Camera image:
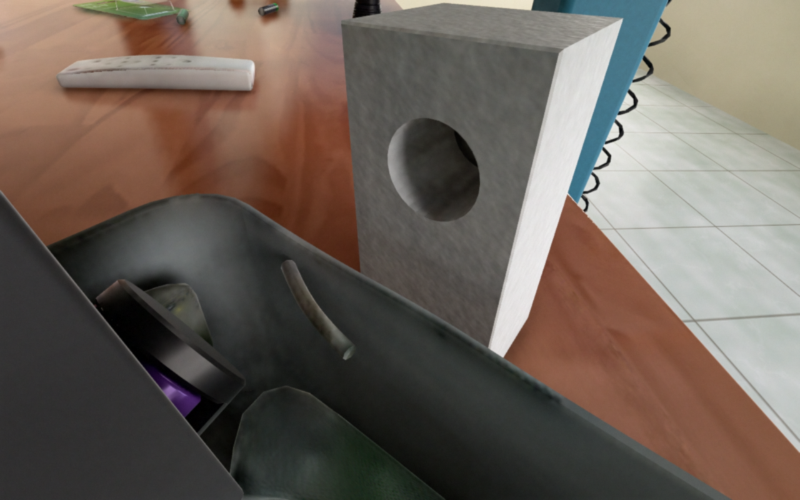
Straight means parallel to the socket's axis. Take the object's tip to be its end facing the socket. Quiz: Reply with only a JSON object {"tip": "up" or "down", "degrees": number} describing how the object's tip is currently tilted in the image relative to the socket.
{"tip": "up", "degrees": 11}
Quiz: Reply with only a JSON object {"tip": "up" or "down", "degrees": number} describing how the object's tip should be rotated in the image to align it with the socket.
{"tip": "down", "degrees": 11}
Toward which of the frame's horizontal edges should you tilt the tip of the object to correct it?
Toward the bottom edge
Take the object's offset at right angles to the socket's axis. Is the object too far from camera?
Yes
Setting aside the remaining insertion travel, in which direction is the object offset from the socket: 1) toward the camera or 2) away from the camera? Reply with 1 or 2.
2
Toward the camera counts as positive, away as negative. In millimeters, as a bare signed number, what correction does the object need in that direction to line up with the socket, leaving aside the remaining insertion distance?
3.3
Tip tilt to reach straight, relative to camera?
13° away from the camera.
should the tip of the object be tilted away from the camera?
yes
